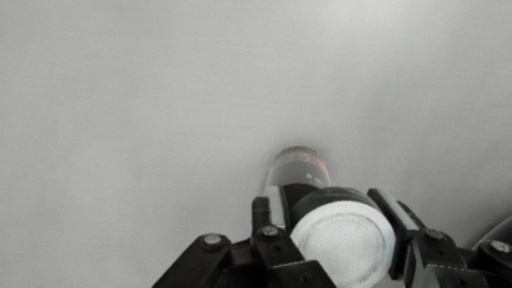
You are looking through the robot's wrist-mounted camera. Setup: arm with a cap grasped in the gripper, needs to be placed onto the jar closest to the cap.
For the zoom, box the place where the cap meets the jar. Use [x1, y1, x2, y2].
[170, 18, 440, 288]
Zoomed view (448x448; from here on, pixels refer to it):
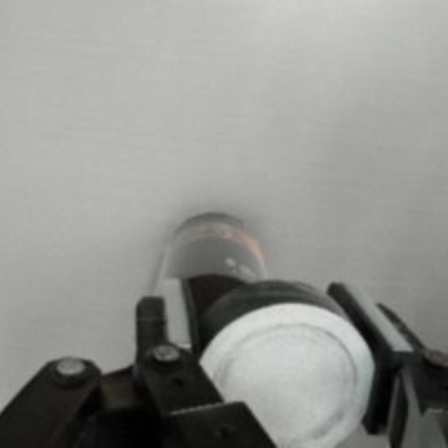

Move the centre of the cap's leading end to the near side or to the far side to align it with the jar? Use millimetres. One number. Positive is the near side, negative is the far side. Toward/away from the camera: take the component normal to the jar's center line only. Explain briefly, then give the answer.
Leading end at x=270, y=356, jar at x=213, y=339
Gap along the axis ≈ 33.2 mm
Pushed straight on, it lands at x=259, y=307
Its miss has a component of 28.9 px to the near side
Scale that way ≈ 3.22 px/mm
Offset = 28.9 / 3.22 = 9.0 mm
Answer: -9.0

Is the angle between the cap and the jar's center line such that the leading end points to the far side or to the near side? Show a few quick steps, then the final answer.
Leading end at x=270, y=356
10 mm back along its center line: x=281, y=381
If it were straight, that would be at x=274, y=376
The difference has a component of 5.5 px to the far side
At about 4.16 px/mm, that's 5.5 / 4.16 = 1.3 mm
Its rear end leans asin(1.3 / 10) = 7° that way, so its leading end points to the near side
Answer: Near side

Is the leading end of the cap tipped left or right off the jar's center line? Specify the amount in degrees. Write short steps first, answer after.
Leading end at x=270, y=356
10 mm back along its center line: x=281, y=381
If it were straight, that would be at x=274, y=376
The difference has a component of 6.1 px right
At about 4.57 px/mm, that's 6.1 / 4.57 = 1.3 mm
Its rear end leans asin(1.3 / 10) = 7° that way, so its leading end points left
Answer: Left, 7°

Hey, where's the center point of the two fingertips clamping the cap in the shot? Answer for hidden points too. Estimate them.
x=251, y=310

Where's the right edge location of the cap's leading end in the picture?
x=354, y=345

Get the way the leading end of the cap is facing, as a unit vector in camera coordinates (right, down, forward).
[-0.04, -0.32, 0.95]
